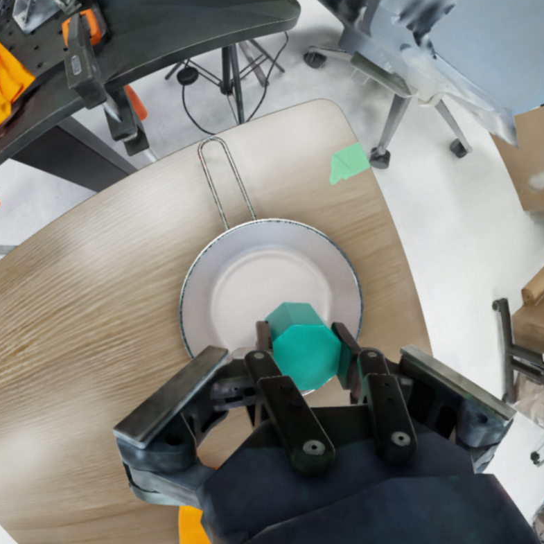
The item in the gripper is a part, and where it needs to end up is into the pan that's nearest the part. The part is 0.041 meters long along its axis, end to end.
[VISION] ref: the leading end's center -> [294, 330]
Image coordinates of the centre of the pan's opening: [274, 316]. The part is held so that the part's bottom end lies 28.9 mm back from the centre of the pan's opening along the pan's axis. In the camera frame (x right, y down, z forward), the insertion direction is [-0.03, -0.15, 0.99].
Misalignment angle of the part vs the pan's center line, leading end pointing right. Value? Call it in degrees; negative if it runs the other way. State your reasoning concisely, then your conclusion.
Leading end at [294, 330]
30 mm back along its center line: [302, 350]
If it were straight, that would be at [305, 344]
The difference has a component of 2.6 px left
At about 1.82 px/mm, that's 2.6 / 1.82 = 1.4 mm
Its rear end leans asin(1.4 / 30) = 3° that way, so its leading end points right
Final answer: 3
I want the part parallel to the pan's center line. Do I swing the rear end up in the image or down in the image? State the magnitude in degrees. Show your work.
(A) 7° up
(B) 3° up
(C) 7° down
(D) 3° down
Leading end at [294, 330]
30 mm back along its center line: [302, 350]
If it were straight, that would be at [305, 344]
The difference has a component of 6.2 px down in the image
At about 1.79 px/mm, that's 6.2 / 1.79 = 3.5 mm
Its rear end leans asin(3.5 / 30) = 7° that way, so its leading end points up in the image
Final answer: A
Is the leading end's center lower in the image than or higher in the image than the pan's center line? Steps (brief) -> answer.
Leading end at [294, 330], pan at [274, 316]
Gap along the axis ≈ 28.9 mm
Pushed straight in, it lands at [286, 320]
Its miss has a component of 4.8 px down in the image
Scale that way ≈ 1.38 px/mm
Offset = 4.8 / 1.38 = 3.5 mm
Final answer: lower
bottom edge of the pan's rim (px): [272, 399]
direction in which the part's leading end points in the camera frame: [0.02, -0.26, 0.97]
